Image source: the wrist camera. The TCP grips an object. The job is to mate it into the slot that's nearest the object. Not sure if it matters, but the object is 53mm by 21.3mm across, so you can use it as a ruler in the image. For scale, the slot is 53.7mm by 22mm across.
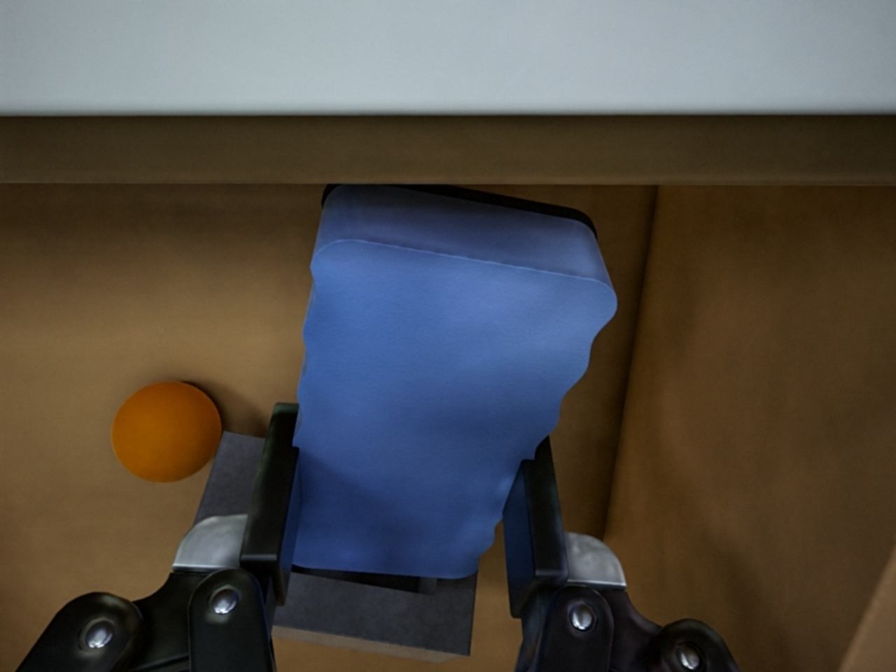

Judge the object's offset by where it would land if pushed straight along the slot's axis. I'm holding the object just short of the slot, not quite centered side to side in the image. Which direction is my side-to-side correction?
Leftward.

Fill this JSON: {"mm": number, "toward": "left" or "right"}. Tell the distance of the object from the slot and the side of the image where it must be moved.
{"mm": 2.9, "toward": "left"}

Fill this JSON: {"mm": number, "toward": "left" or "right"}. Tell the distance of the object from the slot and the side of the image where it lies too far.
{"mm": 2.9, "toward": "right"}

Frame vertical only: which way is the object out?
Toward the bottom

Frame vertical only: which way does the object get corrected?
Toward the top

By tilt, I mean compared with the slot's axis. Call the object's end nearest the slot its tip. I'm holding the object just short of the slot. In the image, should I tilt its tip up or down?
Up

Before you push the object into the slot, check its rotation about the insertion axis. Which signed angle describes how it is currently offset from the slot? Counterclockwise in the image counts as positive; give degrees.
+5°

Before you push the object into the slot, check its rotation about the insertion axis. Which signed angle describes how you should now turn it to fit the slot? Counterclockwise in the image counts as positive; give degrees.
-5°
